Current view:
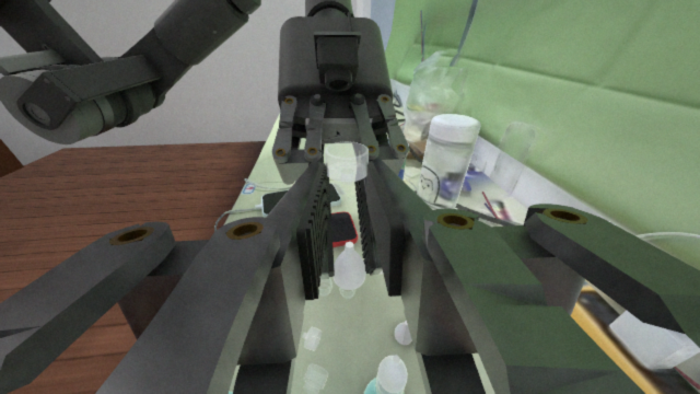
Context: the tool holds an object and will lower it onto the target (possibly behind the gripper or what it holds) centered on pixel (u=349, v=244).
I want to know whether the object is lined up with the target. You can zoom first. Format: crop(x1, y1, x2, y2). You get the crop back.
crop(280, 140, 450, 310)
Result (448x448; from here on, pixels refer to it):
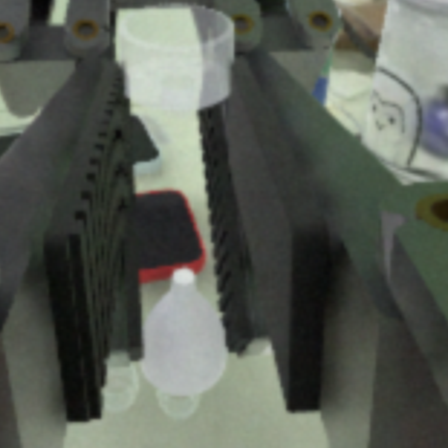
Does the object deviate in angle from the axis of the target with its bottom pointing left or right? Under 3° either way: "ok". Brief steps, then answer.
Bottom at (177, 111)
10 mm back along its center line: (176, 61)
If it were straight, that would be at (177, 61)
The difference has a component of 0.2 px left
At about 5.79 px/mm, that's 0.2 / 5.79 = 0.0 mm
Its back end leans asin(0.0 / 10) = 0° that way
=> ok
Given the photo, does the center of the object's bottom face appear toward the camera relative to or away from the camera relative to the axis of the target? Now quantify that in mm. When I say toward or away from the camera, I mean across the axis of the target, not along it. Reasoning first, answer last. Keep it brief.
Bottom at (177, 111), target at (183, 276)
Gap along the axis ≈ 34.8 mm
Pushed straight on, it lands at (177, 252)
Its miss has a component of 24.0 px away from the camera
Scale that way ≈ 3.41 px/mm
Offset = 24.0 / 3.41 = 7.0 mm
=> Away, 7.0 mm
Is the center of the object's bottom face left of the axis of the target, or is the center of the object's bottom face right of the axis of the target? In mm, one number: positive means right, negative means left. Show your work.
Bottom at (177, 111), target at (183, 276)
Gap along the axis ≈ 34.8 mm
Pushed straight on, it lands at (177, 252)
Its miss has a component of 6.7 px left
Scale that way ≈ 4.8 px/mm
Offset = 6.7 / 4.8 = 1.4 mm
=> -1.4
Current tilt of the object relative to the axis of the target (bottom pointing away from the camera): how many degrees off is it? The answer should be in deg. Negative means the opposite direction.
1
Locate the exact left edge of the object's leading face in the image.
(162, 111)
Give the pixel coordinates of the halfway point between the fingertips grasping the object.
(178, 116)
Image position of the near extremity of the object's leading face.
(176, 119)
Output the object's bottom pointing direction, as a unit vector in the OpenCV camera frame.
[0.00, 0.82, 0.57]
